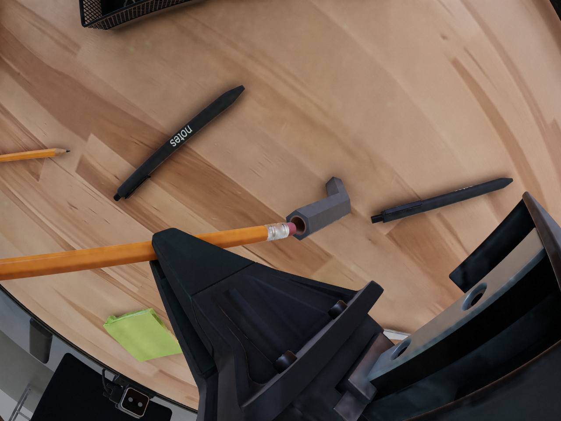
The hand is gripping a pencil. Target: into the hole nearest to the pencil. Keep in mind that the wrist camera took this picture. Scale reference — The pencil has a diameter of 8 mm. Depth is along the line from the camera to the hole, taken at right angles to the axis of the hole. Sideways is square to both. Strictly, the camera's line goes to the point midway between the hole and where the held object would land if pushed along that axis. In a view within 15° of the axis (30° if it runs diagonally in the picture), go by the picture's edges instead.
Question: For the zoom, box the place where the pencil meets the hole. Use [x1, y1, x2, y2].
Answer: [240, 200, 340, 300]
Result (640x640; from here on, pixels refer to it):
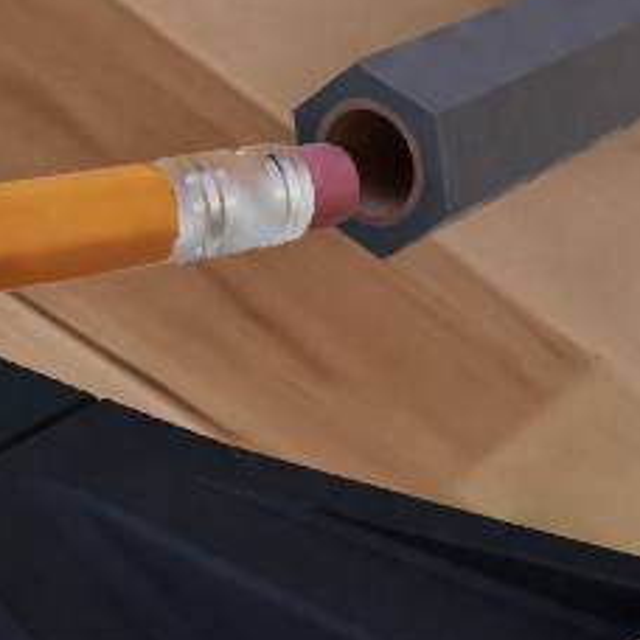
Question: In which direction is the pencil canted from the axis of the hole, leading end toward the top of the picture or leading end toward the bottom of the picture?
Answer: down
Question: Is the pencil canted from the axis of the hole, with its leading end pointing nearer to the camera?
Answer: yes
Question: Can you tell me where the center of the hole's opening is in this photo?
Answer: (368, 162)
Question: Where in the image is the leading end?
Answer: (336, 183)
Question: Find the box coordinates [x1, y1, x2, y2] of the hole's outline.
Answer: [323, 108, 414, 216]
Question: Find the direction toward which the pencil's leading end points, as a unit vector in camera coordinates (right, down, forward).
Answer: [0.78, -0.09, 0.62]
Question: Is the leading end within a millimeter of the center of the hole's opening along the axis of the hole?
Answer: no
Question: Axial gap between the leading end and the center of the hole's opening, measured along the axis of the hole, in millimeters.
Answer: 4.7 mm
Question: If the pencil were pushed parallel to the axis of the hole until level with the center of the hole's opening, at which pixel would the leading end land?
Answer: (370, 167)
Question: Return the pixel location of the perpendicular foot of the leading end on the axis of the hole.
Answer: (333, 178)
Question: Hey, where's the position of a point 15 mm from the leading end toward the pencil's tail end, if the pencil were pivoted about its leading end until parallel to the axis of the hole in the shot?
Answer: (214, 239)
